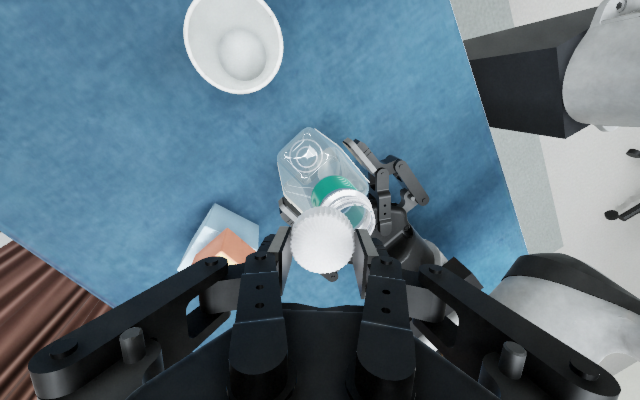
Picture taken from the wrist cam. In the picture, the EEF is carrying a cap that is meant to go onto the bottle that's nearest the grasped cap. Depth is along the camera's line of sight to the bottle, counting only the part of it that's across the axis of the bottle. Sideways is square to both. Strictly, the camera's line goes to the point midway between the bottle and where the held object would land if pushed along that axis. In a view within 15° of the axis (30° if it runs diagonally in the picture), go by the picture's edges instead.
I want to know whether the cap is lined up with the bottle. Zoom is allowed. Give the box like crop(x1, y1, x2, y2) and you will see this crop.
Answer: crop(230, 120, 420, 310)
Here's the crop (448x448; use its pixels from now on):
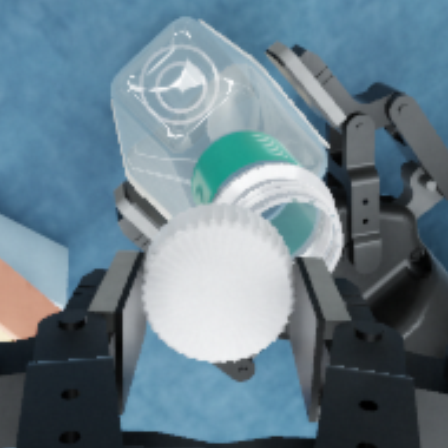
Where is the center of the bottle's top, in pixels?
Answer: [288, 249]
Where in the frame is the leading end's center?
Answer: [218, 271]
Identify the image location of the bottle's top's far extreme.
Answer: [309, 291]
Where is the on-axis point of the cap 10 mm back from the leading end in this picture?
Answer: [217, 288]
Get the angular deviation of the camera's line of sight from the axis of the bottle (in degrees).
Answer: 33°
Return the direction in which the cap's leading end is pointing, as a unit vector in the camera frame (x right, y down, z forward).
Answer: [0.02, -0.27, 0.96]
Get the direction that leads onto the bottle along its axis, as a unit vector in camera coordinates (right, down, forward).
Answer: [-0.19, -0.37, 0.91]
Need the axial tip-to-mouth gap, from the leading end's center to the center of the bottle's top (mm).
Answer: 6.0 mm
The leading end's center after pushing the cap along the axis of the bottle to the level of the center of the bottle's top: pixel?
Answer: [213, 260]
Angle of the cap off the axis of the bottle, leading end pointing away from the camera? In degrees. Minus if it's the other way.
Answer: +11
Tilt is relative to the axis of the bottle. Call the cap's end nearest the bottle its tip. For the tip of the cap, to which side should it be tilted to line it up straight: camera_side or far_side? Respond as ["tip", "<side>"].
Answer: ["tip", "camera_side"]
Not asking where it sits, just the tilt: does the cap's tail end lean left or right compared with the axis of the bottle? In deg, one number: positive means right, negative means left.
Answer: -8
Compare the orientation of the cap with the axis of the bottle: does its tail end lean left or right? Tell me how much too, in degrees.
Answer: Left, 8°
